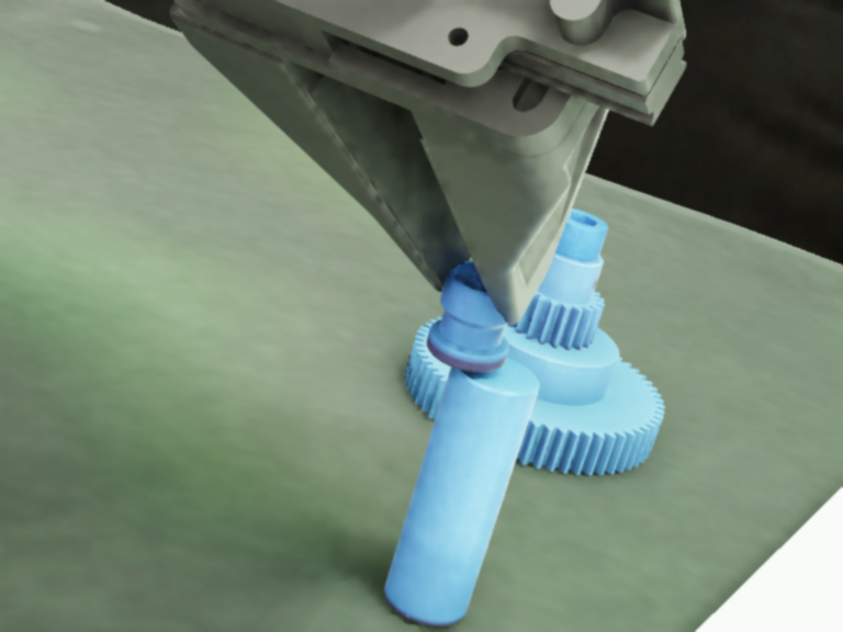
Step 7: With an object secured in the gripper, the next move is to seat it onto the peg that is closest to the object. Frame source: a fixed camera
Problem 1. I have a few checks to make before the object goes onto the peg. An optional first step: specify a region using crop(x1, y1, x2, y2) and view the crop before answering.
crop(320, 260, 560, 500)
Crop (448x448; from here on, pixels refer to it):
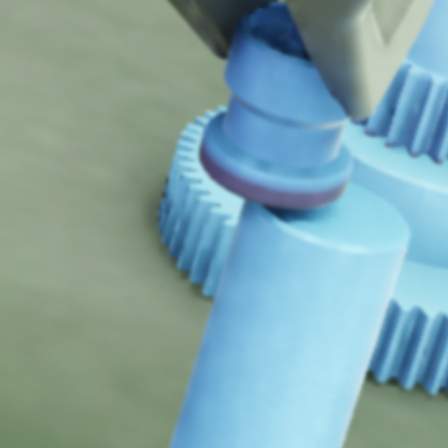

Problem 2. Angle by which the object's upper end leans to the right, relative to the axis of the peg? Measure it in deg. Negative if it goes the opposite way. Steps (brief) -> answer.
Lower end at (271,173)
10 mm back along its center line: (295,80)
If it were straight, that would be at (300,78)
The difference has a component of 4.6 px to the left
At about 10.79 px/mm, that's 4.6 / 10.79 = 0.4 mm
Its upper end leans asin(0.4 / 10) = 2° that way, so its lower end points to the right
=> -2

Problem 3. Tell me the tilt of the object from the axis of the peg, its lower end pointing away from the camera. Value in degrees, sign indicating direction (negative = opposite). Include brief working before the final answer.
If it were straight, the object would be seen about 67° from end-on
It's seen about 63° from end-on
Its upper end leans 67 - 63 = 4° nearer to the camera, so its lower end points further from the camera
=> 4

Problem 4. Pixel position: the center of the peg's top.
(330,207)

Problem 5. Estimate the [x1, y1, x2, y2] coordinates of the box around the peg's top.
[248, 168, 411, 249]

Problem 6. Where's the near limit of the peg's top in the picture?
(321,240)

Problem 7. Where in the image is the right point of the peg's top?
(412,233)

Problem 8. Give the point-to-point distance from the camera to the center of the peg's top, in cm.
29.3 cm

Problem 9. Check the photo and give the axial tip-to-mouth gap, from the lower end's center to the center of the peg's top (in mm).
1.5

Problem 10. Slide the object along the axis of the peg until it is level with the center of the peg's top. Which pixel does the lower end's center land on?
(267,187)

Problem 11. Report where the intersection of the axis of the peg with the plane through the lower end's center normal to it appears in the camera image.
(335,193)

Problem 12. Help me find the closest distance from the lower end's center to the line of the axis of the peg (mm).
6.3
